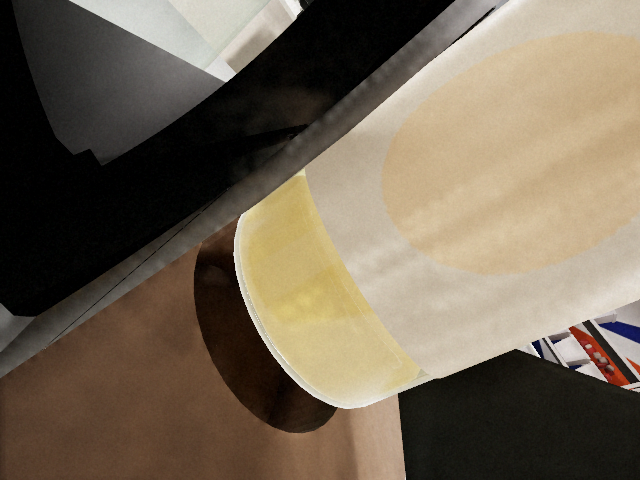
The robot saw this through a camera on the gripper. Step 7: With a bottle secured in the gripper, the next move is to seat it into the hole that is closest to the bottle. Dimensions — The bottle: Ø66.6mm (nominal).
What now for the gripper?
Swing the bottle's rear end 3° toward the bottom of the picture and 3° to the near side, pivoting on its leading end. Then guide it straight in.
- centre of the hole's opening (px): [286, 308]
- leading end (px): [307, 297]
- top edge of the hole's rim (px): [243, 217]
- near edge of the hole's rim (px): [207, 350]
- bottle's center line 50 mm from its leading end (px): [458, 209]
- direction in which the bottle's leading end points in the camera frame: [-0.80, 0.52, 0.31]
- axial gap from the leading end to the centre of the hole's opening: 9 mm
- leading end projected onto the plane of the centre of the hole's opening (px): [285, 308]
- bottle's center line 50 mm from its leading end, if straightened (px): [464, 215]
